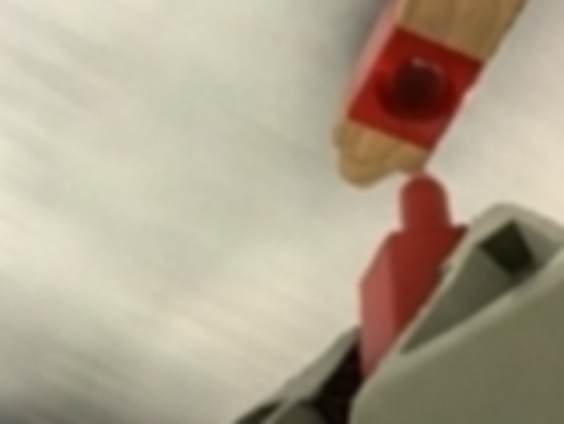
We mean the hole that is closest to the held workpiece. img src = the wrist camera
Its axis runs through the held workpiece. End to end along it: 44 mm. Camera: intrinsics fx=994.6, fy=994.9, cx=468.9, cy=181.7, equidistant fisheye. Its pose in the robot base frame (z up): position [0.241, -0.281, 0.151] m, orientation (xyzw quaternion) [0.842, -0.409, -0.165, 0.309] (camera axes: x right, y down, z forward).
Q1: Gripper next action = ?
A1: Tilt the held workpiece's rear end 7 deg to the left and 7 deg away from the viewer, pivoting on its leading end. Shift the held workpiece 0.0022 m to the left and 0.0016 m toward the viewer. Then push it straight in.
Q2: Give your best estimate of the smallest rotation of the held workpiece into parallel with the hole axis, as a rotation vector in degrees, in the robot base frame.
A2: [-2, -10, 0]
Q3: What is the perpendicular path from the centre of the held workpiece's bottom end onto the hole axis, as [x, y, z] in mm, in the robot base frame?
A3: [0.2, 2.6, 0.0]
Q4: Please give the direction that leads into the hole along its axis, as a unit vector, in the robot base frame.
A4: [0.00, 0.00, -1.00]
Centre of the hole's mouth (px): (415,91)
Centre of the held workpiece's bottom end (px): (420,178)
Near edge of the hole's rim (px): (418,61)
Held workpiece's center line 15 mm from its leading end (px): (428,242)
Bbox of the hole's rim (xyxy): [379, 61, 451, 120]
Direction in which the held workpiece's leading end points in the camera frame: [-0.11, -0.56, 0.82]
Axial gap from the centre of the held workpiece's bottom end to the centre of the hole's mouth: 0.0188 m
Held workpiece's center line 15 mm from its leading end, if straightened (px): (413,252)
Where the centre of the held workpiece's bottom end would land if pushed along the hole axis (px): (428,101)
